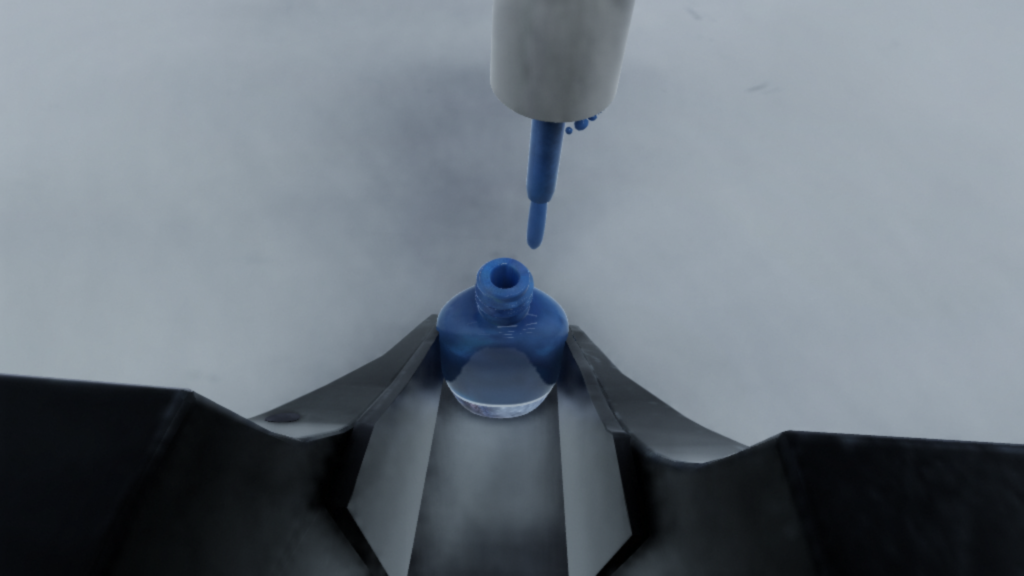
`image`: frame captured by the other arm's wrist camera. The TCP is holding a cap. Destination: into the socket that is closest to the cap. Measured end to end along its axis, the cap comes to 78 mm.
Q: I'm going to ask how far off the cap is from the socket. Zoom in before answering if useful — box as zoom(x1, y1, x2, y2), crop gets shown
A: zoom(320, 60, 630, 370)
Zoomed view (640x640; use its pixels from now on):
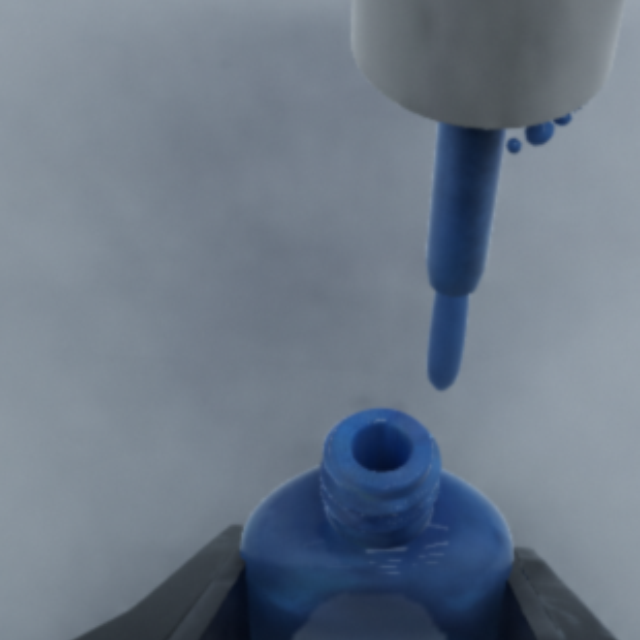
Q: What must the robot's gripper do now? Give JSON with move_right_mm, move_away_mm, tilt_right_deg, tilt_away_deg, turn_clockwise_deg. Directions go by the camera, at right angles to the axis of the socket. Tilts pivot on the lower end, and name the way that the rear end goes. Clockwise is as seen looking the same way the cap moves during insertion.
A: {"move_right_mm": -5.2, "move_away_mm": 4.8, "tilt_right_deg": 0, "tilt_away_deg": 1, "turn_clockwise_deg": 0}
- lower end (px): (441, 385)
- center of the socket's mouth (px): (381, 446)
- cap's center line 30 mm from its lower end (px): (474, 102)
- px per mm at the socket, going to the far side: 7.7
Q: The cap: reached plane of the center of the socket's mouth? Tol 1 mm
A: no
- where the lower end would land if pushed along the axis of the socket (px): (428, 488)
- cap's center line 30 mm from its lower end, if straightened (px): (476, 96)
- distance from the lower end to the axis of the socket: 7 mm
